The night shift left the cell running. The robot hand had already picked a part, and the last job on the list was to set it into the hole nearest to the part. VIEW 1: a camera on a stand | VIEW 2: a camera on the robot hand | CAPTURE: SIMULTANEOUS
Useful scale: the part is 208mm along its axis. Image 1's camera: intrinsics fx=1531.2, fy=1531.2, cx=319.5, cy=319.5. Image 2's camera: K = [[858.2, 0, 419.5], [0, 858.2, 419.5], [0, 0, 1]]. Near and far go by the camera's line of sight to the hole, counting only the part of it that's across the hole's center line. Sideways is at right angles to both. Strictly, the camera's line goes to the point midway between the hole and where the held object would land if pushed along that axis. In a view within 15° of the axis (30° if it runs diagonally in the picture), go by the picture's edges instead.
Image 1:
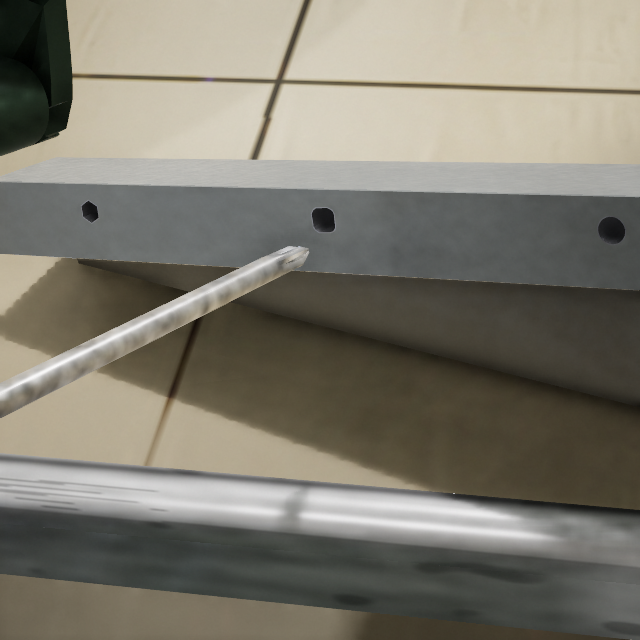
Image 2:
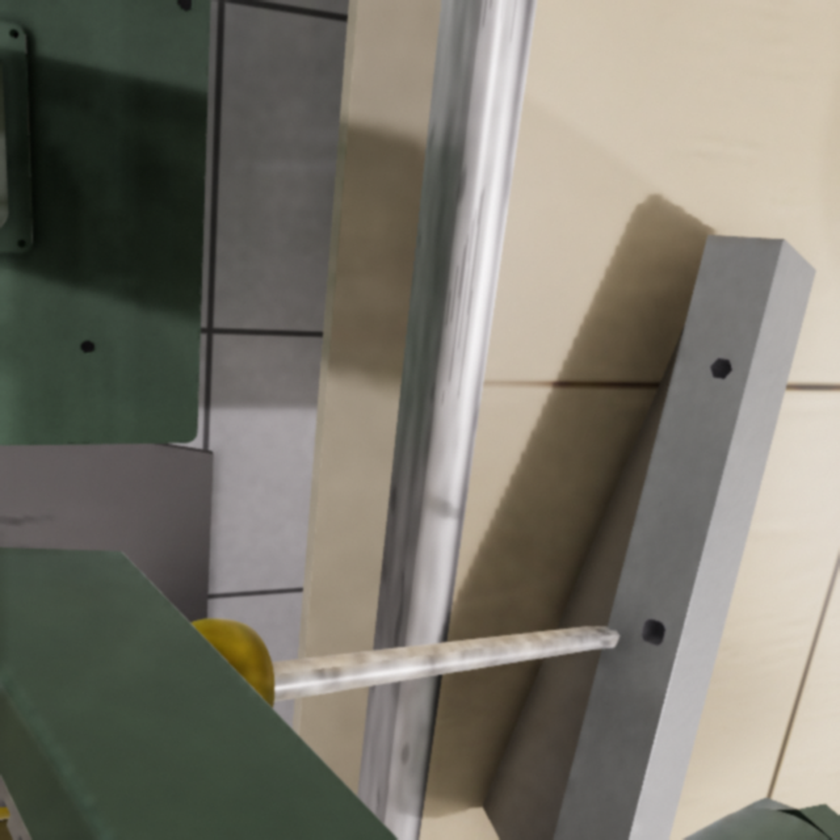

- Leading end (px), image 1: (306, 250)
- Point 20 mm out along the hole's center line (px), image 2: (618, 635)
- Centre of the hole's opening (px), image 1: (323, 220)

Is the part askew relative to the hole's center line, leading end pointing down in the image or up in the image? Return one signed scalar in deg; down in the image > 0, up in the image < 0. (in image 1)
0.8
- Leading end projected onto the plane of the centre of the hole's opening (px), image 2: (637, 634)

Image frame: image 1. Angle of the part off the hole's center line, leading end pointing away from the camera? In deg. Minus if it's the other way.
0.7
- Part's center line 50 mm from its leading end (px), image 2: (512, 650)
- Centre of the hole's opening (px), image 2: (653, 632)
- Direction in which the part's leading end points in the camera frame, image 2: [0.62, 0.14, 0.77]
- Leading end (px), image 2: (617, 636)
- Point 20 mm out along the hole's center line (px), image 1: (278, 242)
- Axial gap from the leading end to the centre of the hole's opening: 12 mm

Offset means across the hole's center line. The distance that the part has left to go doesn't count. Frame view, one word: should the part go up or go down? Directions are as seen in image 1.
up
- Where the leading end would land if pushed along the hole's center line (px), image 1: (333, 236)
